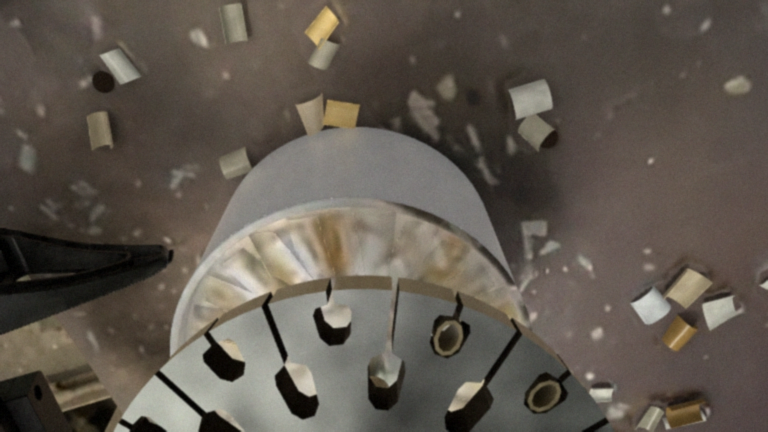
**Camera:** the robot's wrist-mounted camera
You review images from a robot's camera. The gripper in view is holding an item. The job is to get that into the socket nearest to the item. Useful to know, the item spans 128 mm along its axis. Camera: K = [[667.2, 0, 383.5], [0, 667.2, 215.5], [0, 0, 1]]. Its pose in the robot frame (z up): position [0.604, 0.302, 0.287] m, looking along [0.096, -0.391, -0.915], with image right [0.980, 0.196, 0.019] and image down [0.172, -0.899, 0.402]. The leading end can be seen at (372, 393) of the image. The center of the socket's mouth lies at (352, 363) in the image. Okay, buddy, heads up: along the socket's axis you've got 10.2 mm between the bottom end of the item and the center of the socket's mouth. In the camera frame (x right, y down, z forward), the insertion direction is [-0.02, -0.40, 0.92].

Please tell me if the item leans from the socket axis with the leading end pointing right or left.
right
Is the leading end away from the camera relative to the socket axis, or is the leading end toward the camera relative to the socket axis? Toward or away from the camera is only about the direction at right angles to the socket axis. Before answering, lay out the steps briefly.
Leading end at (372, 393), socket at (352, 363)
Gap along the axis ≈ 10.2 mm
Pushed straight in, it lands at (372, 375)
Its miss has a component of 12.1 px away from the camera
Scale that way ≈ 2.23 px/mm
Offset = 12.1 / 2.23 = 5.4 mm
So: away
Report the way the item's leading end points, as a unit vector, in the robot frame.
[0.07, -0.25, -0.97]
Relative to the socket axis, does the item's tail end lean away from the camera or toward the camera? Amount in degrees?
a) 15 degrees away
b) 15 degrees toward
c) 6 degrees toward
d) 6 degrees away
b
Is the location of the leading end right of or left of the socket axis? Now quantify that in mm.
right, 7.3 mm
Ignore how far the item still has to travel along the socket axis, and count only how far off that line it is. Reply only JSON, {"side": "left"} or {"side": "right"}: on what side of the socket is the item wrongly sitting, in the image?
{"side": "right"}
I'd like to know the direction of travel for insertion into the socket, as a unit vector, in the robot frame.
[0.00, 0.00, -1.00]
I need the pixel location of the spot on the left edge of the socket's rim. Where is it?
(318, 363)
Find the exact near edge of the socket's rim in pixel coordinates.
(353, 334)
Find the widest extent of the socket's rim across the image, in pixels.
68 px
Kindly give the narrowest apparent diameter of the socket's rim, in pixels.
56 px
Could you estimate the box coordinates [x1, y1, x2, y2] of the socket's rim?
[318, 334, 387, 391]
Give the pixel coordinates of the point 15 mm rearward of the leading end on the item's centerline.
(371, 412)
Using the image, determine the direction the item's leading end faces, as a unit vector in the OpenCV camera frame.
[0.00, -0.15, 0.99]
